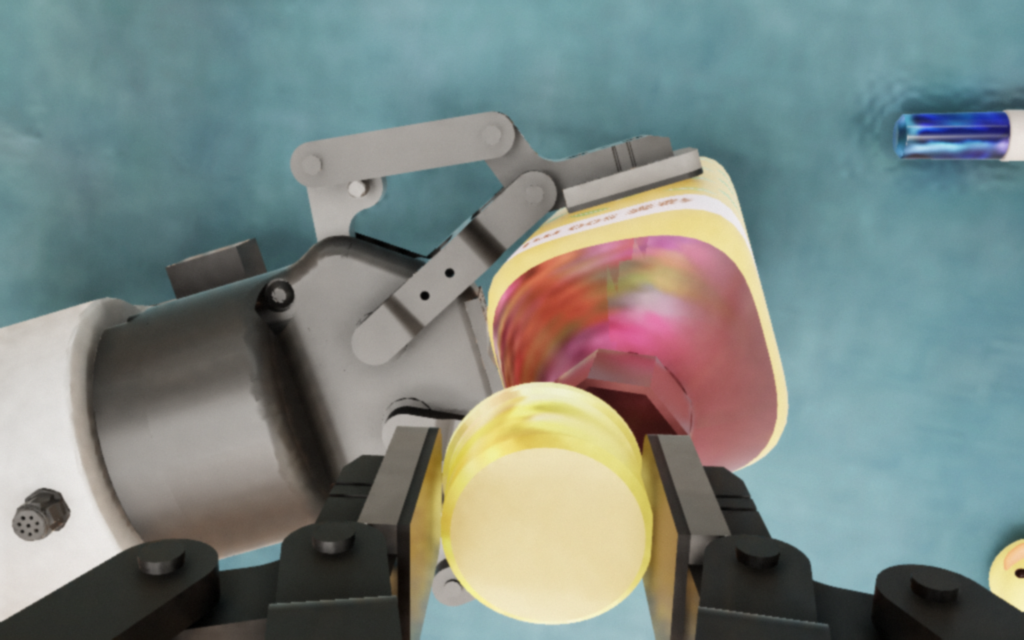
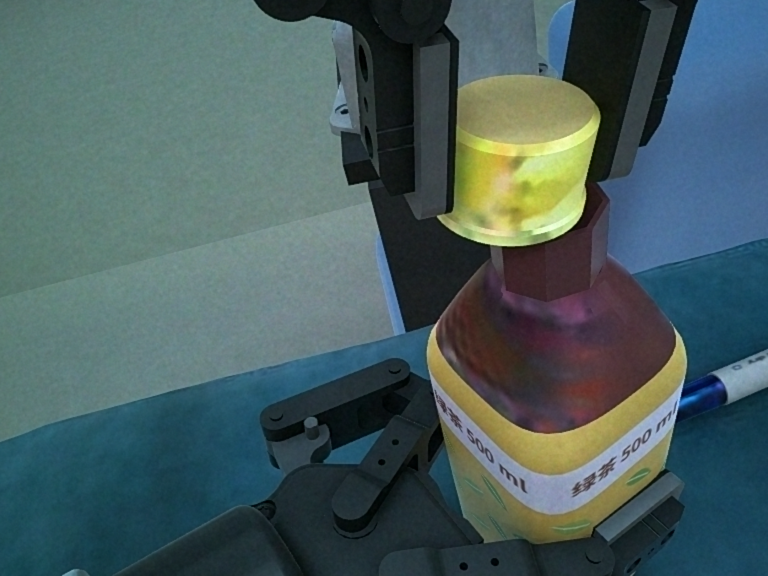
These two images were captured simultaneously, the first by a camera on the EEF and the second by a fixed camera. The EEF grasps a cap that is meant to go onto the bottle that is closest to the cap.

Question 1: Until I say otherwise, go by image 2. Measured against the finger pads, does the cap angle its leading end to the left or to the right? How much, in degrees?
0°

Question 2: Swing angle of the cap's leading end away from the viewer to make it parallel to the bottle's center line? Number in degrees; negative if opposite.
4

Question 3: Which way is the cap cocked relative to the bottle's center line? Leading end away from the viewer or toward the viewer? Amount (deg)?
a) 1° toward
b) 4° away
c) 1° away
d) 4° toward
d

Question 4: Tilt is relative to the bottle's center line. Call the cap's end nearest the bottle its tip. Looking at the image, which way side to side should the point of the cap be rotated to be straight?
Right

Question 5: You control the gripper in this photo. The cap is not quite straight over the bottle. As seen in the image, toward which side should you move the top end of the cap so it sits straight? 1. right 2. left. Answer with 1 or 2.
2

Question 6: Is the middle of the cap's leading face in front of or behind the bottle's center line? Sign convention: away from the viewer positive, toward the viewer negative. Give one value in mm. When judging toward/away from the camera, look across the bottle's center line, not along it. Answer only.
-5.9

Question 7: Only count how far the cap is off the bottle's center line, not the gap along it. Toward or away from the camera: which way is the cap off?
Toward the camera
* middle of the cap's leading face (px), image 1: (543, 474)
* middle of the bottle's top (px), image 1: (609, 453)
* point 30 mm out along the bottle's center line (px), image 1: (589, 531)
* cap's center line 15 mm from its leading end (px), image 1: (543, 513)
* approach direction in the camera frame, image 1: [0.18, -0.24, 0.95]
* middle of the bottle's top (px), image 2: (545, 201)
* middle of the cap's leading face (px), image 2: (506, 199)
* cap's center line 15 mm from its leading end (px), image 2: (513, 140)
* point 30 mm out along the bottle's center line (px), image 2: (543, 85)
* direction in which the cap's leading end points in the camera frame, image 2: [0.03, 0.72, 0.70]
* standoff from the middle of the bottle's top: 6.4 mm
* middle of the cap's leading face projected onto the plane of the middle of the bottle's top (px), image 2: (507, 221)
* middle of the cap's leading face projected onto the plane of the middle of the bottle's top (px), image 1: (548, 459)
